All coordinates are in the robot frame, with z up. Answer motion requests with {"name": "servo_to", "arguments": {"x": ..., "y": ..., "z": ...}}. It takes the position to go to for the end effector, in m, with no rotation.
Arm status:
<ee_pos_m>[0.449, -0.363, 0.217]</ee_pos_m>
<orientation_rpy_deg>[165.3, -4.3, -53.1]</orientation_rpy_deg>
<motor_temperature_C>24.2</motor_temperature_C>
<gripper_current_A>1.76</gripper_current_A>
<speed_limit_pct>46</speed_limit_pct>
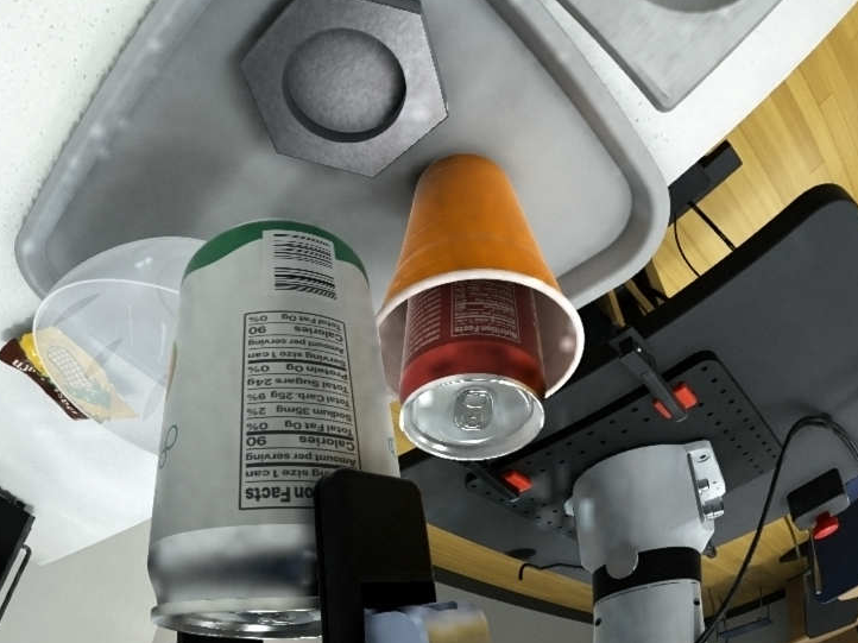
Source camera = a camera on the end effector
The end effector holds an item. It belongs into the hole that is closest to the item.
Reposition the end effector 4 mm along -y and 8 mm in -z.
{"name": "servo_to", "arguments": {"x": 0.449, "y": -0.367, "z": 0.209}}
